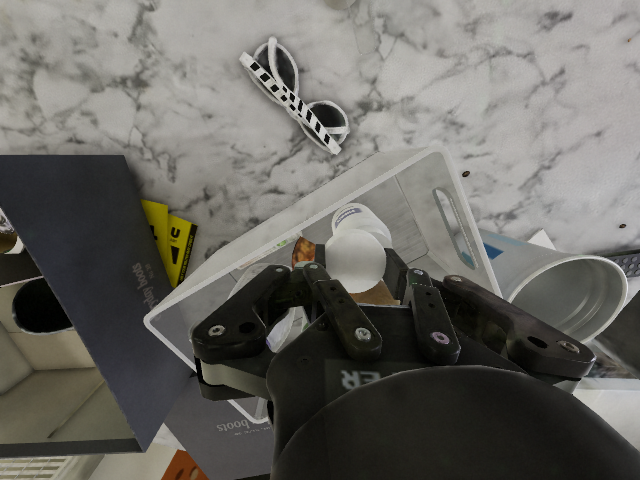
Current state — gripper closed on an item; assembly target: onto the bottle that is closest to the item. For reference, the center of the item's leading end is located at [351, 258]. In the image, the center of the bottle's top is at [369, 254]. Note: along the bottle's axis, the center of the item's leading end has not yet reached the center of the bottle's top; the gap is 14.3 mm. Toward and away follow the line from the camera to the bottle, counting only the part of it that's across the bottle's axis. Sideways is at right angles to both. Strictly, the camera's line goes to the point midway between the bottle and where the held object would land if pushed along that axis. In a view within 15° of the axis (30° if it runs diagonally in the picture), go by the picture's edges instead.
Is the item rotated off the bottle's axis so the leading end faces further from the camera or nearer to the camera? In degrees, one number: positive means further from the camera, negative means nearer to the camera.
4
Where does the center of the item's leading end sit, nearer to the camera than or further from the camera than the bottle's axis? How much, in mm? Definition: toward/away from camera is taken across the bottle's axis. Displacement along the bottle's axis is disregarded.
Nearer, 10.3 mm
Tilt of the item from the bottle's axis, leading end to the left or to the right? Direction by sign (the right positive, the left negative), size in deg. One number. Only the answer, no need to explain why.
-2
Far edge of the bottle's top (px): [377, 274]
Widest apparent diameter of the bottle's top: 49 px
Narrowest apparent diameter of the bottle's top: 43 px
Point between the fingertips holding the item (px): [351, 257]
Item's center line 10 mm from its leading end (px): [353, 263]
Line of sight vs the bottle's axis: 27 degrees
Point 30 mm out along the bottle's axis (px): [378, 272]
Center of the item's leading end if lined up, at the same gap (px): [373, 262]
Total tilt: 4 degrees
